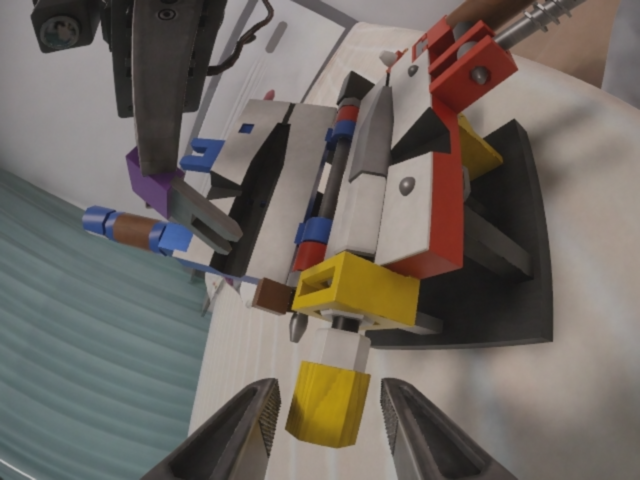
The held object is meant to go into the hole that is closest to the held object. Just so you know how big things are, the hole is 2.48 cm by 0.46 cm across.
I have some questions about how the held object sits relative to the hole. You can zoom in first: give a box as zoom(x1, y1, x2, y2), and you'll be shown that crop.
zoom(140, 80, 460, 400)
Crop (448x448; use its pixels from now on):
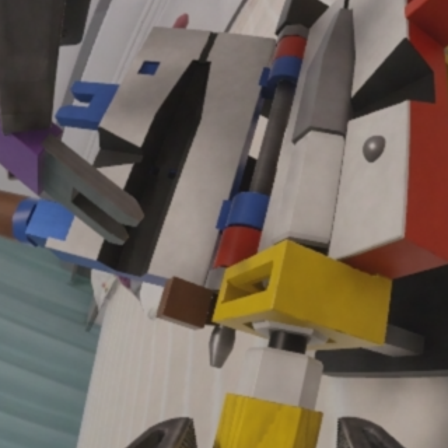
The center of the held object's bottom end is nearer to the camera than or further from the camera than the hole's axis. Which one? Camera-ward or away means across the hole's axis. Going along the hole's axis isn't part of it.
further
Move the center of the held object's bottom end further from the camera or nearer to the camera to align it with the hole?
nearer
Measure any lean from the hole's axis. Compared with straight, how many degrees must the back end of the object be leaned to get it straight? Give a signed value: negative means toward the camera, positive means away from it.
-4°
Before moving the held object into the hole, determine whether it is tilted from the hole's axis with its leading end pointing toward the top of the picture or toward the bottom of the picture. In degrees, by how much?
down, 15°
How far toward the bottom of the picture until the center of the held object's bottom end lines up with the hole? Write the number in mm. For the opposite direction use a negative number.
+1.9
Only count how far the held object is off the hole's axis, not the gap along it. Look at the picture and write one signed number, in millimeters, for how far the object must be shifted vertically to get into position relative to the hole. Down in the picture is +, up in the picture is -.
+1.9 mm
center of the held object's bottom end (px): (132, 231)
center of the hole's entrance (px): (244, 284)
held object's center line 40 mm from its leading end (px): (2, 127)
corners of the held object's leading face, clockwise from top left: (146, 212), (120, 247), (126, 239), (139, 222)
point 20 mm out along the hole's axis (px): (163, 253)
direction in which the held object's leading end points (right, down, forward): [0.77, 0.60, 0.21]
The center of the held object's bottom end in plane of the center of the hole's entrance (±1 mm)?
no
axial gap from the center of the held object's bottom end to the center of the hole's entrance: 27.5 mm
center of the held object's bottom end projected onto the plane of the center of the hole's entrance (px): (238, 273)
